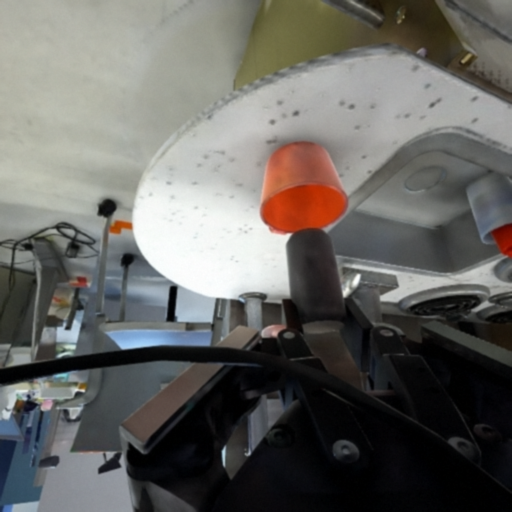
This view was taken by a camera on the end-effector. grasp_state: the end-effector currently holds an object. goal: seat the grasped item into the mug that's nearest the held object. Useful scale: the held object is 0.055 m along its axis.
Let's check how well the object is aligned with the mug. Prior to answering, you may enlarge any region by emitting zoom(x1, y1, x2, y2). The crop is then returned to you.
zoom(130, 140, 410, 420)
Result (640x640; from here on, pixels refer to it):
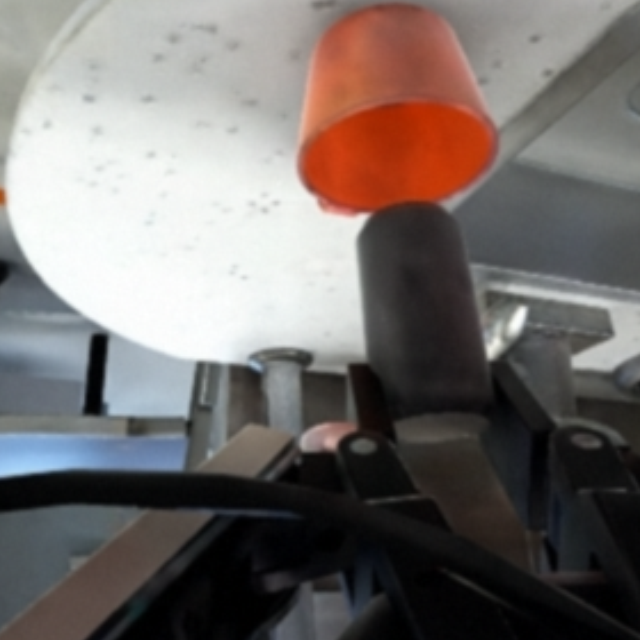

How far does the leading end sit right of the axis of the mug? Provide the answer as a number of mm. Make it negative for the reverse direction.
0.7

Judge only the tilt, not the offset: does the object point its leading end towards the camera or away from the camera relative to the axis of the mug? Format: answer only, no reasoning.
Away

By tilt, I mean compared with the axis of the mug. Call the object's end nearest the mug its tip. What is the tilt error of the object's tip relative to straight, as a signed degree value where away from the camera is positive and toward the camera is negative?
+3°

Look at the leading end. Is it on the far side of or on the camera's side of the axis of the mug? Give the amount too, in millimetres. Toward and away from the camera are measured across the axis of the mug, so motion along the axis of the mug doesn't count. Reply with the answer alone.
Camera's side, 3.4 mm

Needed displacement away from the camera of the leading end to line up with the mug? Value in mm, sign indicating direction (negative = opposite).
3.4

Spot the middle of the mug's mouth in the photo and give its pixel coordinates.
[396, 163]

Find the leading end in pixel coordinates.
[406, 226]

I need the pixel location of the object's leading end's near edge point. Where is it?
[403, 200]

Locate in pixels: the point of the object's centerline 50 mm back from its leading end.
[433, 408]

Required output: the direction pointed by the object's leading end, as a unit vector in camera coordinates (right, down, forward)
[-0.03, -0.87, 0.50]

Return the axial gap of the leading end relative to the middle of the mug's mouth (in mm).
22.7 mm

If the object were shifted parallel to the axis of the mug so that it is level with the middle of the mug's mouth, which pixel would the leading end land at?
[398, 156]
